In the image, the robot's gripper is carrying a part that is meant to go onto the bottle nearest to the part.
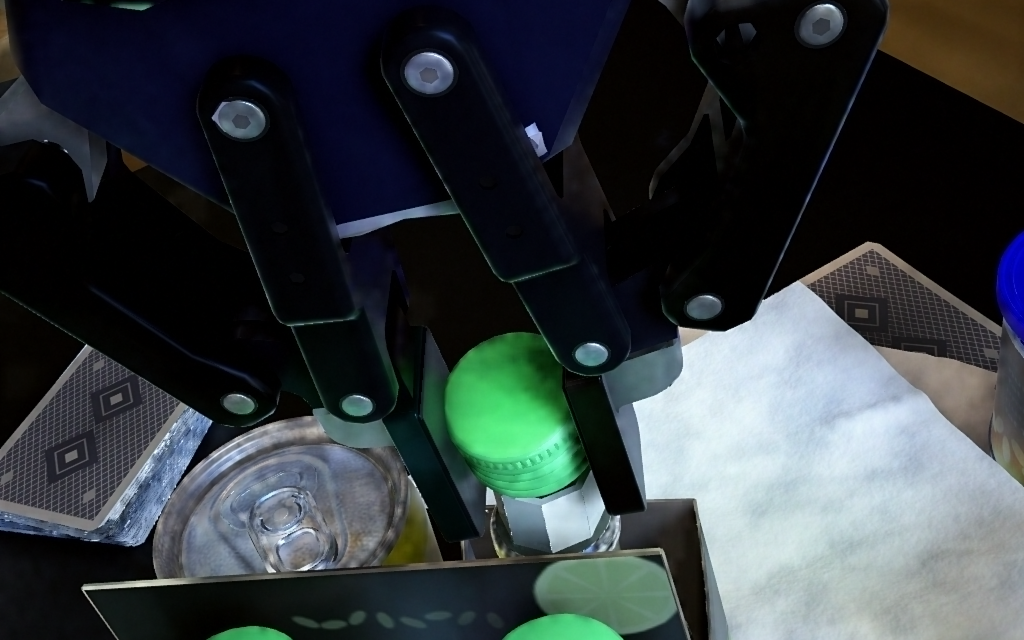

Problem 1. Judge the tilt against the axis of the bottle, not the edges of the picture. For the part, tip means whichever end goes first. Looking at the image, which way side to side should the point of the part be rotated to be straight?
Left

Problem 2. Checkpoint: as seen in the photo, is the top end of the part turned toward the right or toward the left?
left

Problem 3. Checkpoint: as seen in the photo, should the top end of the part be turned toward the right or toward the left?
right

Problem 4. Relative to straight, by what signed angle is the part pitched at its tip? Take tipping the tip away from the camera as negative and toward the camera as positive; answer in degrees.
-15°

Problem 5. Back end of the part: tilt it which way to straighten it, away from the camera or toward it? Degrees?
Away from the camera, 15°
